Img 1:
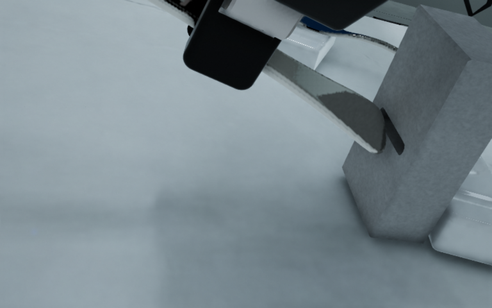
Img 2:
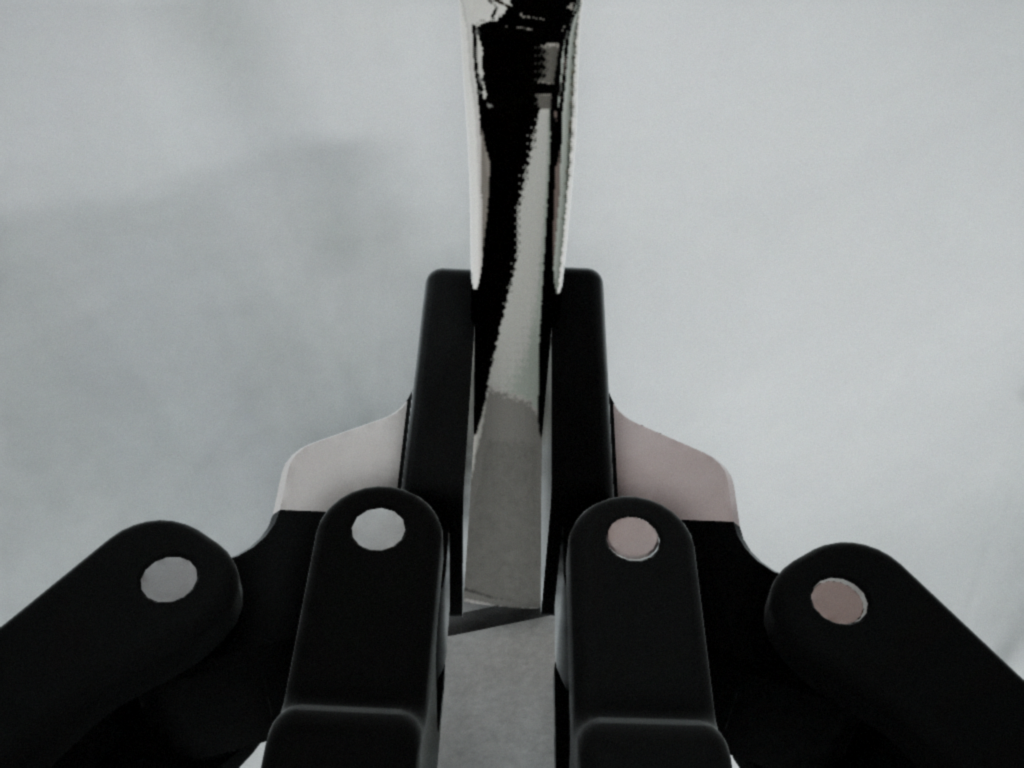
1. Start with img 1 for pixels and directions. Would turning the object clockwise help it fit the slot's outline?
No.
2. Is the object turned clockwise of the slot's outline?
Yes.
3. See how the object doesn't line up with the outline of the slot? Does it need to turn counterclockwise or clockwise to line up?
counterclockwise
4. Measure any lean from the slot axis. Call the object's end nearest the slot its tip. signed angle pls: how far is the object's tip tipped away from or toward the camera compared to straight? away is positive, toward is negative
+6°
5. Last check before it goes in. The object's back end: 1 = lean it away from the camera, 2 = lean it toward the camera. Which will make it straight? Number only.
1
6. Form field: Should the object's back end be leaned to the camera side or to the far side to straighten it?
The back end should be leaned 6° to the far side.
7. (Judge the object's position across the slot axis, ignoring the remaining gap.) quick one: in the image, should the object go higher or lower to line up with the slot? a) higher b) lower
a
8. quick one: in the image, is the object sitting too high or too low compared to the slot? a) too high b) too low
b
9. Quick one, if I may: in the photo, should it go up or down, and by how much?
Up, 2 mm
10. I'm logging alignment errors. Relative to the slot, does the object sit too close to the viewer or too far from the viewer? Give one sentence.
It sits too close to the viewer.
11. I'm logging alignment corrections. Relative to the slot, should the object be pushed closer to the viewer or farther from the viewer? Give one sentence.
It should be pushed farther from the viewer.
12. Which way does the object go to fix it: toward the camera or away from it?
Away from the camera, 1 mm.
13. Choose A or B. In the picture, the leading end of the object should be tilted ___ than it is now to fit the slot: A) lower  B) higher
B
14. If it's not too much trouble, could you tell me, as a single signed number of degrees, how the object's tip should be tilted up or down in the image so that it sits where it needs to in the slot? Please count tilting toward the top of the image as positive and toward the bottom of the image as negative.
+19°
